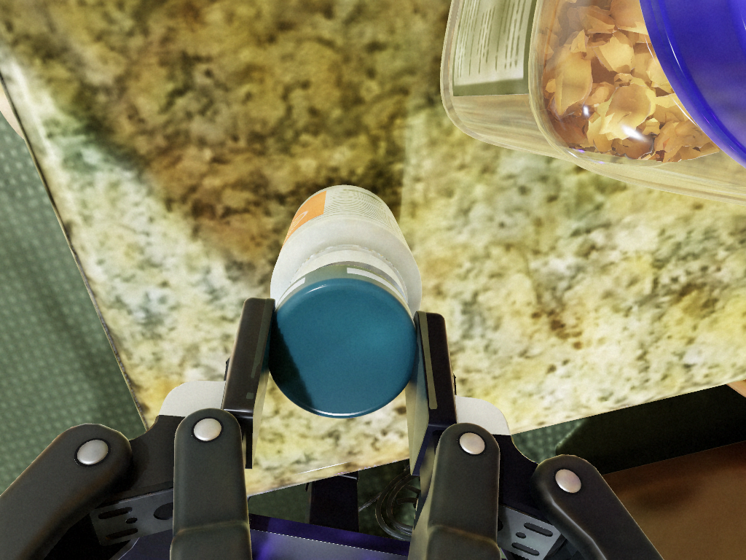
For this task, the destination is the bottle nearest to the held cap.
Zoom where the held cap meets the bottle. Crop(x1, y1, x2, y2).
crop(230, 190, 450, 410)
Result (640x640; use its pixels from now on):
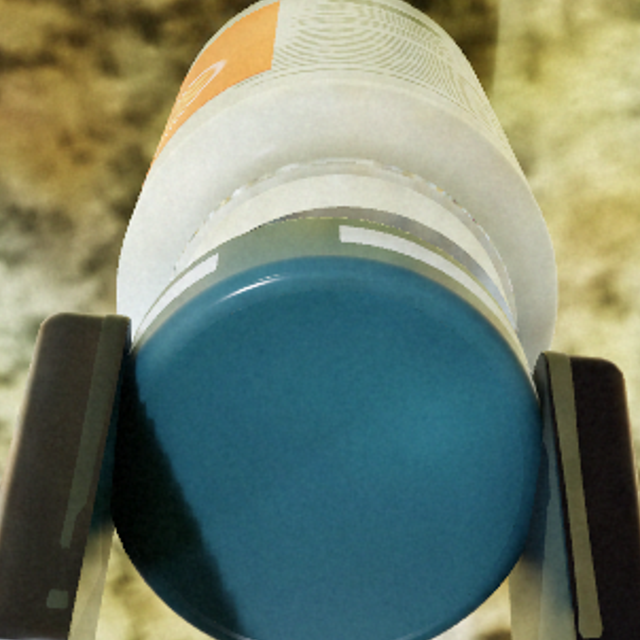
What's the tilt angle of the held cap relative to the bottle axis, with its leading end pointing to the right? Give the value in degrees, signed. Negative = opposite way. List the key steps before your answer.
Leading end at (326, 413)
10 mm back along its center line: (327, 458)
If it were straight, that would be at (327, 457)
The difference has a component of 0.1 px to the right
At about 11.33 px/mm, that's 0.1 / 11.33 = 0.0 mm
Its rear end leans asin(0.0 / 10) = 0° that way
Final answer: 0
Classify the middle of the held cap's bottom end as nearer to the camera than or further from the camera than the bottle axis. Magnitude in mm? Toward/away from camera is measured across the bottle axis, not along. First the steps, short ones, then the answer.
Leading end at (326, 413), bottle at (342, 382)
Gap along the axis ≈ 8.7 mm
Pushed straight on, it lands at (325, 378)
Its miss has a component of 4.4 px nearer to the camera
Scale that way ≈ 9.37 px/mm
Offset = 4.4 / 9.37 = 0.5 mm
Final answer: Nearer, 0.5 mm
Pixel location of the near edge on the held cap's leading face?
(319, 215)
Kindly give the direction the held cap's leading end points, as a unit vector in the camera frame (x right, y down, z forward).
[-0.06, -0.31, 0.95]
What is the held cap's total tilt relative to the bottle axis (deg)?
0°
